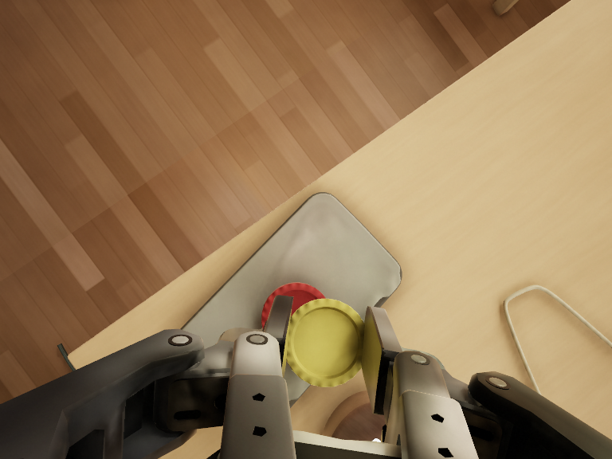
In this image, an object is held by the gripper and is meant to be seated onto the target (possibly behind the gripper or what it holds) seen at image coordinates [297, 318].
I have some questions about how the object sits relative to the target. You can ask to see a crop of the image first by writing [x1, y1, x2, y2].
[180, 240, 380, 440]
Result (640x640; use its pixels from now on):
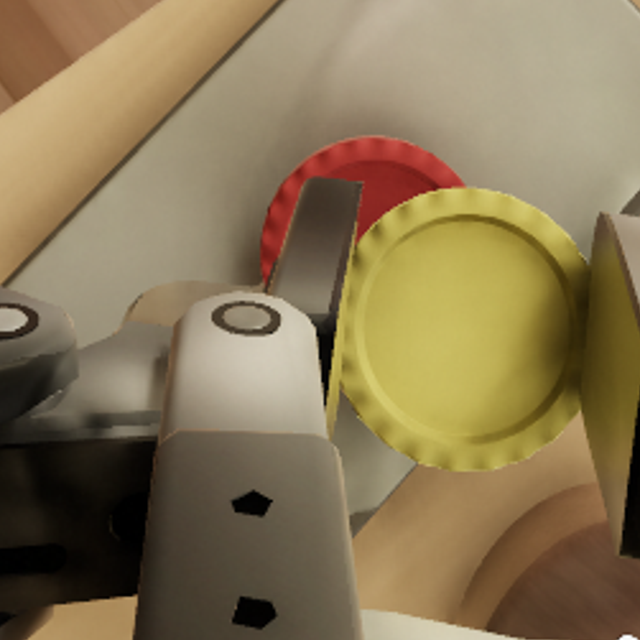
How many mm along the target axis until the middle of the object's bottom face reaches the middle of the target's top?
Unclear when looking along the axis: roughly 12 to 31 mm. A look from the side would settle it.
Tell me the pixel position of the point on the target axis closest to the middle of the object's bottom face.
x=391, y=285
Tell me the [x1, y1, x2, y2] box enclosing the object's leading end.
[331, 187, 596, 461]
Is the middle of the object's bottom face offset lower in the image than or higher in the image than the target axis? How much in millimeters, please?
lower, 4.5 mm
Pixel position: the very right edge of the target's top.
x=487, y=251
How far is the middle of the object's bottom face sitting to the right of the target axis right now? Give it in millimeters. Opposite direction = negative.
8.9
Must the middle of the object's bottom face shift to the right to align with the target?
no
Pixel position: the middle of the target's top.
x=374, y=252
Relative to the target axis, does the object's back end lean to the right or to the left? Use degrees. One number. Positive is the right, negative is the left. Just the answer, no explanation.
-5
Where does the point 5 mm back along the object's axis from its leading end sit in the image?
x=466, y=327
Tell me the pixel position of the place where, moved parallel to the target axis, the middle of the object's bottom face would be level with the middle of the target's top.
x=437, y=284
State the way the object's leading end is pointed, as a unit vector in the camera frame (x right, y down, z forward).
[-0.01, 0.17, 0.99]
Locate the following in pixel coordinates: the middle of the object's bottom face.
x=464, y=322
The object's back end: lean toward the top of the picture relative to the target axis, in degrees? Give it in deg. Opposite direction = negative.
6
